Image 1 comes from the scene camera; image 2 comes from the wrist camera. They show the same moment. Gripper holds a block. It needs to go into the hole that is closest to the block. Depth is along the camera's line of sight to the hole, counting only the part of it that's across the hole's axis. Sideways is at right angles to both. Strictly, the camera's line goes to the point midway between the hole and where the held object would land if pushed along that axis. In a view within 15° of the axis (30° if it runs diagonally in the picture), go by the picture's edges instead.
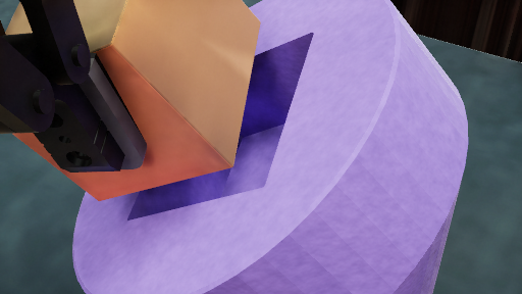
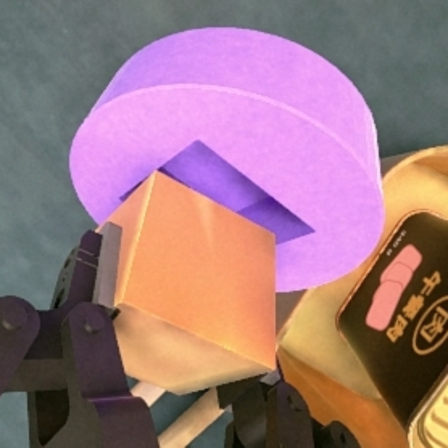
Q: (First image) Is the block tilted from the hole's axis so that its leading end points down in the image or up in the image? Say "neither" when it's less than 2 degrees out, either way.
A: neither

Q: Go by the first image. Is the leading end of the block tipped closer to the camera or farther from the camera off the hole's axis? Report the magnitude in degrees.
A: 8 degrees farther

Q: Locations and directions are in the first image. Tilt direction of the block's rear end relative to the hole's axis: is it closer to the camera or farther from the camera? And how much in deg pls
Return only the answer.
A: 8 degrees closer

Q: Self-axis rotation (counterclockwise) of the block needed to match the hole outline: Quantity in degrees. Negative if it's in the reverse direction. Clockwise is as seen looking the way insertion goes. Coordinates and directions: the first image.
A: -4

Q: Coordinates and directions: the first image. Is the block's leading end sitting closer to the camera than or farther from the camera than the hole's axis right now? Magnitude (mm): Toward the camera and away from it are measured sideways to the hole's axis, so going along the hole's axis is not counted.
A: 11.3 mm farther

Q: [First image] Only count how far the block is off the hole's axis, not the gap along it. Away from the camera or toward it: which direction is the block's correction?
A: Toward the camera.

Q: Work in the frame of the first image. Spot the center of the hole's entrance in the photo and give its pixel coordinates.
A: [220, 127]

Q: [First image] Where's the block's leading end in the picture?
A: [180, 112]

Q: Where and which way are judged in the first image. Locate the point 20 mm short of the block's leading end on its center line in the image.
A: [136, 72]

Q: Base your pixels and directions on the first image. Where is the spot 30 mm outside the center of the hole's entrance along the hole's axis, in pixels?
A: [149, 59]

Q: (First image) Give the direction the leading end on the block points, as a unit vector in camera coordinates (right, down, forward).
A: [0.56, 0.54, 0.62]

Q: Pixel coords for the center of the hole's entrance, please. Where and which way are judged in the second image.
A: [210, 213]

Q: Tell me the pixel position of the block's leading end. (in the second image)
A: [180, 232]

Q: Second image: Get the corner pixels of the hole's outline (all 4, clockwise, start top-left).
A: [118, 198], [198, 138], [316, 231], [218, 266]

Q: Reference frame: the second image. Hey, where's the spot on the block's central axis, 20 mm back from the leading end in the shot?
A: [173, 277]

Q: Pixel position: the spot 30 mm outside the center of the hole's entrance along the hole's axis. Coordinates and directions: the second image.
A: [191, 282]

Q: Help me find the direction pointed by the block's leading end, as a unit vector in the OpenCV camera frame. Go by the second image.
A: [0.15, -0.70, 0.70]

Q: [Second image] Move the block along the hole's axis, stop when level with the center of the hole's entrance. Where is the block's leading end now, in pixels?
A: [184, 218]

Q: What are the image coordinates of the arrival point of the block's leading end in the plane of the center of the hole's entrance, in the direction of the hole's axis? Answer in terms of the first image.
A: [196, 127]

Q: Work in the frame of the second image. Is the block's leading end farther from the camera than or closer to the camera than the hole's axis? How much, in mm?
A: 8.1 mm farther

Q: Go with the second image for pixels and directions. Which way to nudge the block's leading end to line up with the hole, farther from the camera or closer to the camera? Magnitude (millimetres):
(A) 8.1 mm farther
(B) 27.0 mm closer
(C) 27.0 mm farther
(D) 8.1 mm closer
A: D

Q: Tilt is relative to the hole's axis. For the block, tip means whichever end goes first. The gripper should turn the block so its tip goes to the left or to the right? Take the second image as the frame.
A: So the tip goes to the right.

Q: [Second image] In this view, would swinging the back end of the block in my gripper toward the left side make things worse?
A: No

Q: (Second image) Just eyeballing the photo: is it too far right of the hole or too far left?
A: It's too far left.
